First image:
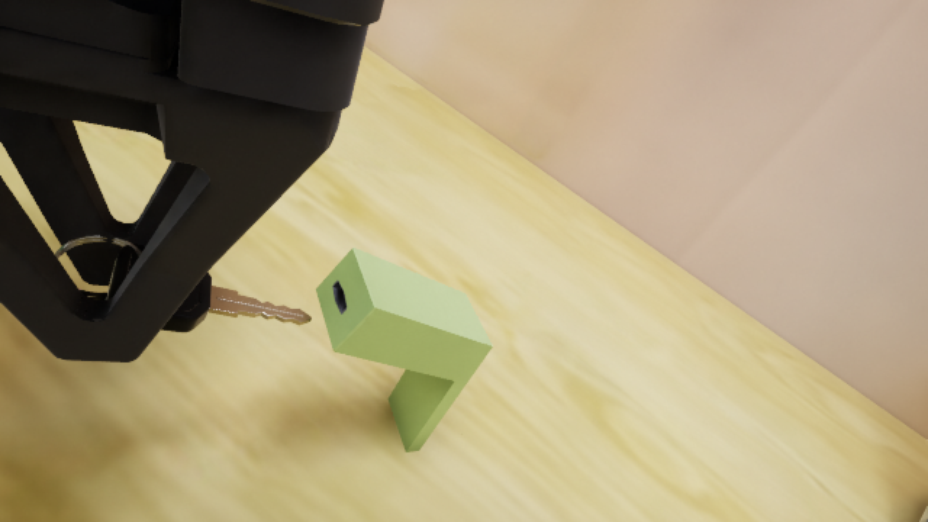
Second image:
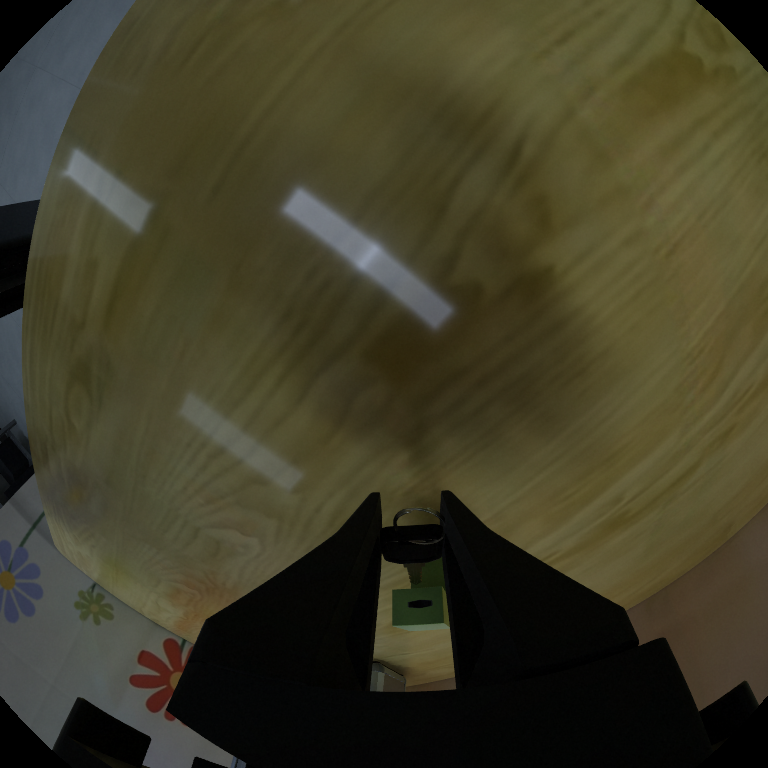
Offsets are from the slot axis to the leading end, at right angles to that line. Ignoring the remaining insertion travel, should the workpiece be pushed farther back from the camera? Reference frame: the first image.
No.
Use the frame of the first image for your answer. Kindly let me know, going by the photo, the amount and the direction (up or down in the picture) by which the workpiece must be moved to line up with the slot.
Up, 7.4 mm
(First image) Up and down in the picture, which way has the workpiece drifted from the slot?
Down
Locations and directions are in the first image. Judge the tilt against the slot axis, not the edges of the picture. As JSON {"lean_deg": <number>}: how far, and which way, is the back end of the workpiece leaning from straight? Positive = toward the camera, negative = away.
{"lean_deg": -13}
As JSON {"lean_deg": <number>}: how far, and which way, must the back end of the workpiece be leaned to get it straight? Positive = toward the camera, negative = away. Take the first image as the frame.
{"lean_deg": 13}
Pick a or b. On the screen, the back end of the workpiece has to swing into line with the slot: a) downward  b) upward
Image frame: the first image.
b
